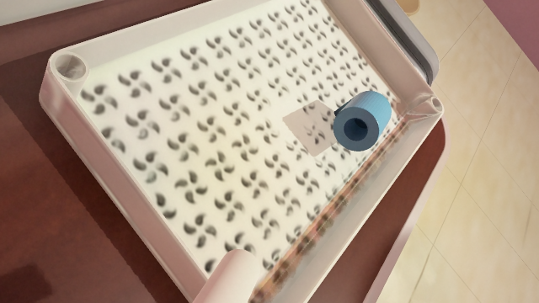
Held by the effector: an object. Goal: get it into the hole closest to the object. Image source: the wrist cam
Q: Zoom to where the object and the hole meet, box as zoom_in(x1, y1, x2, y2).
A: zoom_in(140, 13, 430, 303)
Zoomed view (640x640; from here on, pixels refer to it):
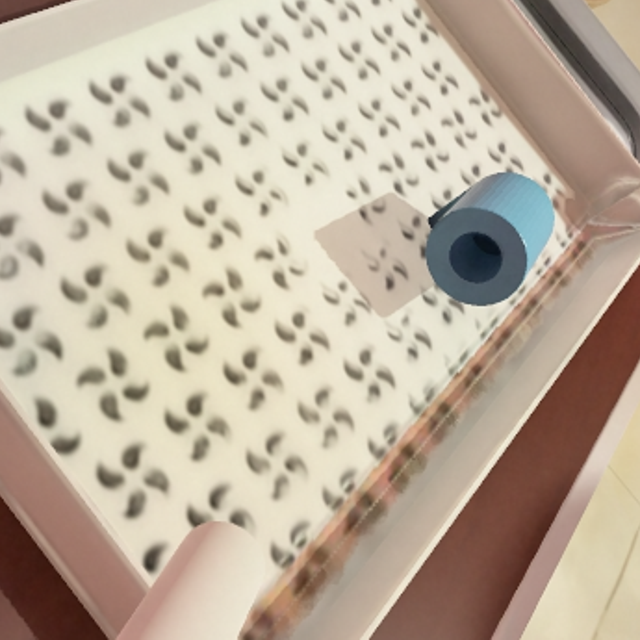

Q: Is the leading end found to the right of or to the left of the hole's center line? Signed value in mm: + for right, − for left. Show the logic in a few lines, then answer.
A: Leading end at (221, 563), hole at (475, 257)
Gap along the axis ≈ 176.1 mm
Pushed straight in, it lands at (474, 248)
Its miss has a component of 1.3 px left
Scale that way ≈ 3.08 px/mm
Offset = 1.3 / 3.08 = 0.4 mm
Answer: -0.4

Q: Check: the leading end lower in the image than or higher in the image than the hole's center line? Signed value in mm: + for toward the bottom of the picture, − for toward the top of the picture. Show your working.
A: Leading end at (221, 563), hole at (475, 257)
Gap along the axis ≈ 176.1 mm
Pushed straight in, it lands at (474, 248)
Its miss has a component of 8.8 px toward the top of the picture
Scale that way ≈ 2.92 px/mm
Offset = 8.8 / 2.92 = 3.0 mm
Answer: -3.0

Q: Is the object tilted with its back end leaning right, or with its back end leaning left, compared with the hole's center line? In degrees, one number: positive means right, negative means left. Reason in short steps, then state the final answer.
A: Leading end at (221, 563)
20 mm back along its center line: (188, 622)
If it were straight, that would be at (161, 637)
The difference has a component of 26.5 px right
At about 5.96 px/mm, that's 26.5 / 5.96 = 4.4 mm
Its back end leans asin(4.4 / 20) = 13° that way, so its leading end points left
Answer: +13

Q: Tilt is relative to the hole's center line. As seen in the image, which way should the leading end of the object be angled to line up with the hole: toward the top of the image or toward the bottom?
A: top

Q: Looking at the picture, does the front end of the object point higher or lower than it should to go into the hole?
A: lower

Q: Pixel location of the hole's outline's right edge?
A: (502, 261)

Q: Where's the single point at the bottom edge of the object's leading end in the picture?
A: (220, 604)

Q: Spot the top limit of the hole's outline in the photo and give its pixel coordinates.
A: (477, 232)
